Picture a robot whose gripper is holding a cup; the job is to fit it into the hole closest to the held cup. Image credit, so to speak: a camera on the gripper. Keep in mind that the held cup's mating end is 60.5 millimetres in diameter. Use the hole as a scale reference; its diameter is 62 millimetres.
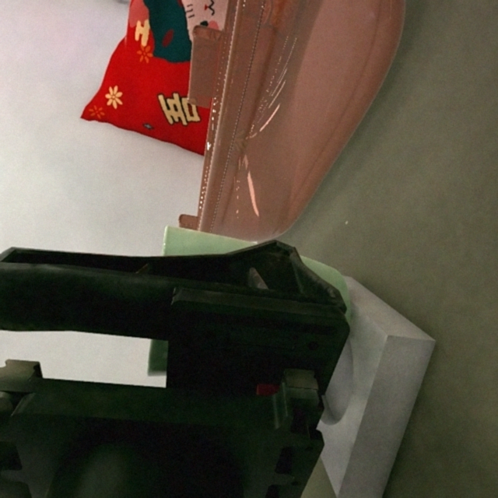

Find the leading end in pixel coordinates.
(327, 312)
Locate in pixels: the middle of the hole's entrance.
(327, 366)
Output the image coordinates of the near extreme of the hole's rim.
(353, 374)
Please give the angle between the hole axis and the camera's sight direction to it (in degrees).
65
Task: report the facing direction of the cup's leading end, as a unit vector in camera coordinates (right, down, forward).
[0.96, 0.13, 0.25]
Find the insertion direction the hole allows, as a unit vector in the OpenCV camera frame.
[0.97, 0.16, 0.17]
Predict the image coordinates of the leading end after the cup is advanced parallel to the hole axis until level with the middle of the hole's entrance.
(331, 313)
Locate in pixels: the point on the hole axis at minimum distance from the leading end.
(322, 366)
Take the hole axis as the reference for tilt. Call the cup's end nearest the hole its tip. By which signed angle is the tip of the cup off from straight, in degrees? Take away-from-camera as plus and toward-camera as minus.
+4°
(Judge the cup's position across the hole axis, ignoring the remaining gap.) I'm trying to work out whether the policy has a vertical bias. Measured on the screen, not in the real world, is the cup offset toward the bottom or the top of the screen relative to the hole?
Top
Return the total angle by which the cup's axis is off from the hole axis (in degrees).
5
